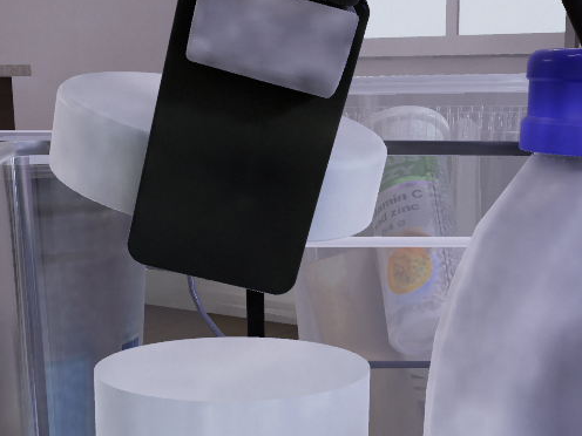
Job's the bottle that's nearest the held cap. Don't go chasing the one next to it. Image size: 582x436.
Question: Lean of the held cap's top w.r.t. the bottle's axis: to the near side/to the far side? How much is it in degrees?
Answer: Near side, 10 degrees

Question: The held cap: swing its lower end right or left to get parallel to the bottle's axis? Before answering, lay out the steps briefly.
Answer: Lower end at (212, 187)
10 mm back along its center line: (224, 118)
If it were straight, that would be at (210, 115)
The difference has a component of 13.5 px right
At about 7.1 px/mm, that's 13.5 / 7.1 = 1.9 mm
Its top leans asin(1.9 / 10) = 11° that way, so its lower end points left
Answer: Right

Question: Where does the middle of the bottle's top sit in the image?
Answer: (232, 364)

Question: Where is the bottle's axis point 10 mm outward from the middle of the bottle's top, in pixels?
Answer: (231, 297)

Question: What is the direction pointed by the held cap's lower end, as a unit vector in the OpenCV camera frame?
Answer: [-0.19, 0.89, 0.41]

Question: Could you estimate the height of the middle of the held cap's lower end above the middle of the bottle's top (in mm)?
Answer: 25.9 mm

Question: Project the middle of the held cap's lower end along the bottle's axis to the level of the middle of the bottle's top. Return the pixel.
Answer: (217, 362)
